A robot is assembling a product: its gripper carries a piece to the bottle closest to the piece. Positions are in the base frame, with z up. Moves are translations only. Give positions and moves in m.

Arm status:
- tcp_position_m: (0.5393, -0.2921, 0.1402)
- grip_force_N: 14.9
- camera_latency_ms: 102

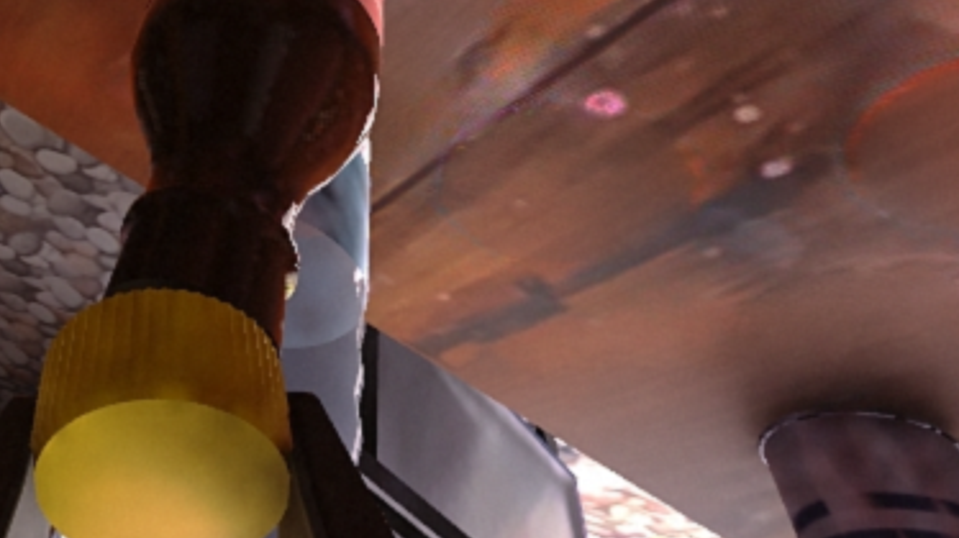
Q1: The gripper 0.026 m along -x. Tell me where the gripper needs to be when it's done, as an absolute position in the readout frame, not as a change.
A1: (0.5133, -0.2921, 0.1402)

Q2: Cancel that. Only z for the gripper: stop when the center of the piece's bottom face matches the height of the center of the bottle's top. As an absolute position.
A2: (0.5393, -0.2921, 0.1349)

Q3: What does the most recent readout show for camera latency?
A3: 102 ms
